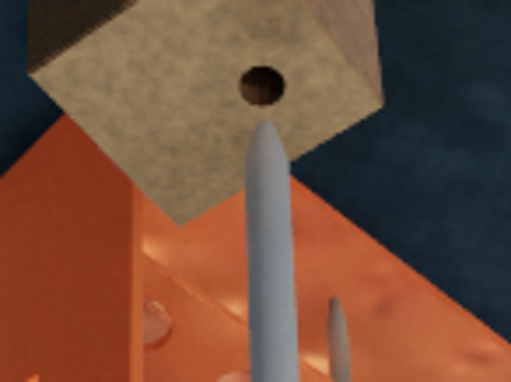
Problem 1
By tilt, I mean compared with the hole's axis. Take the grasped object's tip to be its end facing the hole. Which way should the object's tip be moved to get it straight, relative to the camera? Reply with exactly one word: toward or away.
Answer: toward
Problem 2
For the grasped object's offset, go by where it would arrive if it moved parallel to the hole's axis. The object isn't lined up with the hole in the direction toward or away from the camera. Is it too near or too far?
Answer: Too near
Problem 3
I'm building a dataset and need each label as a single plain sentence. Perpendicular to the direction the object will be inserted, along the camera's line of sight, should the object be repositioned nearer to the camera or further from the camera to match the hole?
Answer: It should be repositioned further from the camera.
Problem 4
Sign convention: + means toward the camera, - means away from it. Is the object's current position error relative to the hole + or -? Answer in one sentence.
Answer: The error is +.
